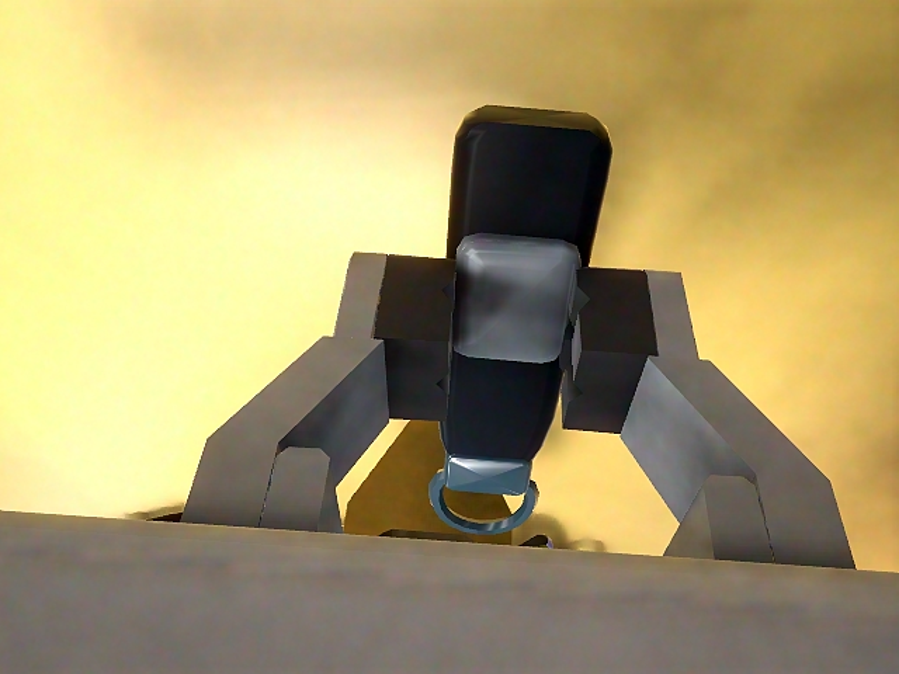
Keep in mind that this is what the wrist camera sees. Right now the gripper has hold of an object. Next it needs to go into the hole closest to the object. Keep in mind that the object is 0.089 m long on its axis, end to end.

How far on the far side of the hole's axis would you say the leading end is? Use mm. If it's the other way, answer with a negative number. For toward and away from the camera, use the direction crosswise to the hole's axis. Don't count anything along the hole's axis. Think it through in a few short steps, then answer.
Leading end at [478, 531], hole at [426, 549]
Gap along the axis ≈ 6.2 mm
Pushed straight in, it lands at [476, 548]
Its miss has a component of 5.7 px to the far side
Scale that way ≈ 4.28 px/mm
Offset = 5.7 / 4.28 = 1.3 mm
Answer: 1.3
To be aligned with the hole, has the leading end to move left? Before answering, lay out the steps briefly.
Leading end at [478, 531], hole at [426, 549]
Gap along the axis ≈ 6.2 mm
Pushed straight in, it lands at [476, 548]
Its miss has a component of 49.4 px right
Scale that way ≈ 4.85 px/mm
Offset = 49.4 / 4.85 = 10.2 mm
Answer: yes
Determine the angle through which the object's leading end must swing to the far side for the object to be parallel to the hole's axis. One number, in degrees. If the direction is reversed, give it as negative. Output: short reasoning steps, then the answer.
If it were straight, the object would be seen about 33° from end-on
It's seen about 34° from end-on
Its tail end leans 34 - 33 = 1° to the far side, so its leading end points to the near side
Answer: 1
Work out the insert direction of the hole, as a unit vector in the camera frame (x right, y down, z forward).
[-0.05, 0.73, 0.68]
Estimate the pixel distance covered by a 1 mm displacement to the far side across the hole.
4.3
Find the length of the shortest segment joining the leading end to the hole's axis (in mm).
10.3
